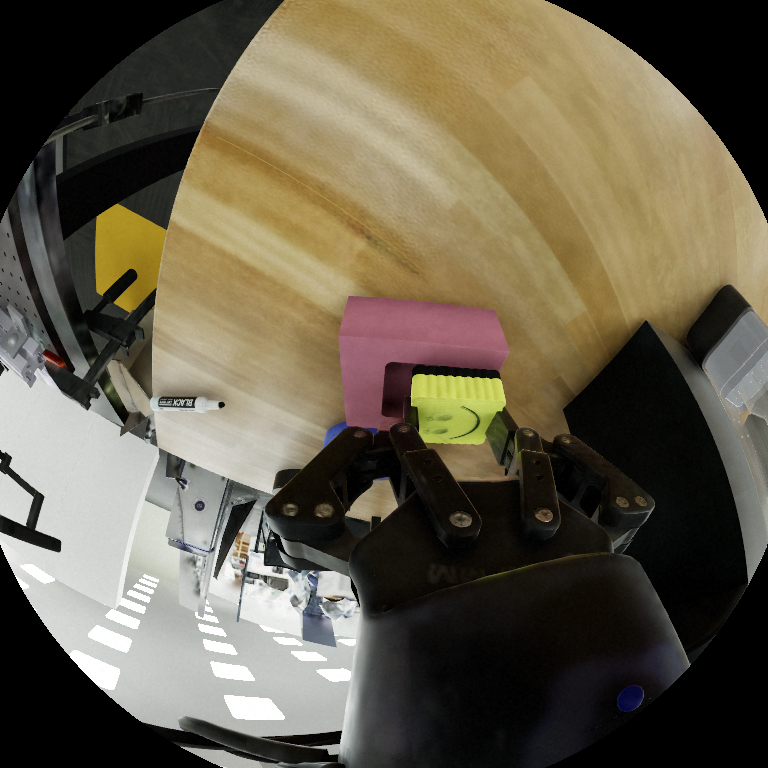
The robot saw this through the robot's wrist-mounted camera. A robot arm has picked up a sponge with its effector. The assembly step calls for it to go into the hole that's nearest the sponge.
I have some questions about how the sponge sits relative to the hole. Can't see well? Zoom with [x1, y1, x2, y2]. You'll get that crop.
[360, 270, 580, 490]
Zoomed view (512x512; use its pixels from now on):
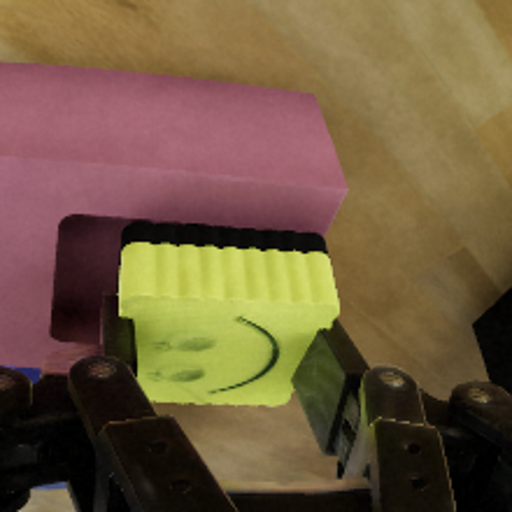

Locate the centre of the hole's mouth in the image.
[157, 292]

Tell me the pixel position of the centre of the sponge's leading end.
[211, 289]

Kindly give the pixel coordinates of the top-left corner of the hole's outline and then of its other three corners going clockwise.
[59, 212], [288, 232], [230, 352], [48, 341]

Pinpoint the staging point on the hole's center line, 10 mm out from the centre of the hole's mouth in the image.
[158, 323]

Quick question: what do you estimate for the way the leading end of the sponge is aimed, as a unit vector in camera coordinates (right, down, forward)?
[0.08, -0.78, 0.62]

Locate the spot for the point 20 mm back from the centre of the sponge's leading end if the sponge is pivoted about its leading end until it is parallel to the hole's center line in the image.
[217, 353]

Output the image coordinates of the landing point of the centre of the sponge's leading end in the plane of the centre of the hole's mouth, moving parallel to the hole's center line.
[210, 284]

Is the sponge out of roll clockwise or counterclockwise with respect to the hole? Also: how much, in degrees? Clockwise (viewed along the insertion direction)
Counterclockwise, 4 degrees

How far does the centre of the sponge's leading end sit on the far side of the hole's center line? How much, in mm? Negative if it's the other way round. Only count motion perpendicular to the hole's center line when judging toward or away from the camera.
-1.4

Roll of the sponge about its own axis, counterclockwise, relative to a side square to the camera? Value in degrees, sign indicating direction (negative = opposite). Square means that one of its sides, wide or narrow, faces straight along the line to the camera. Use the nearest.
-12

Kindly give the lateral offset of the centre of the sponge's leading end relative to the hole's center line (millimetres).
14.6 mm
